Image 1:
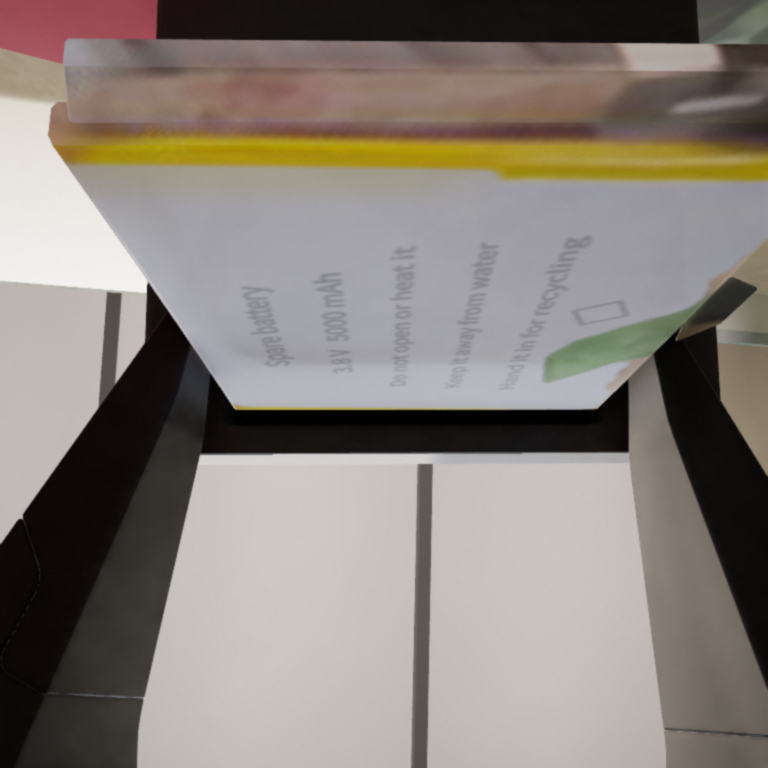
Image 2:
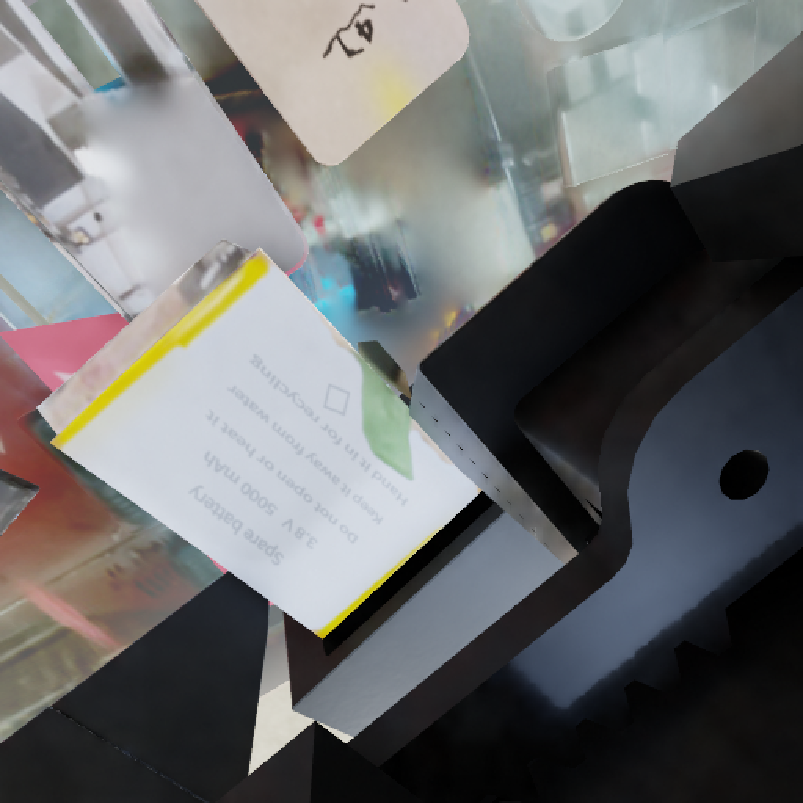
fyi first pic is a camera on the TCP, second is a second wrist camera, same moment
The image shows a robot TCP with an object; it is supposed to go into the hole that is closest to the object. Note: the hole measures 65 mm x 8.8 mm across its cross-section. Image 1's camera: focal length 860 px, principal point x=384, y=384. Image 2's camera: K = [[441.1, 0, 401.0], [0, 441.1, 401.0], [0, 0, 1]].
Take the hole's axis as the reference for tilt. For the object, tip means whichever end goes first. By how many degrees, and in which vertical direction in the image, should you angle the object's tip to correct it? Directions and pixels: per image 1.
8° up

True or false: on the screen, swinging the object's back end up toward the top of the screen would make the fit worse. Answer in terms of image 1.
True

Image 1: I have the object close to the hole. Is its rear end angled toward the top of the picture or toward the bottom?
Top
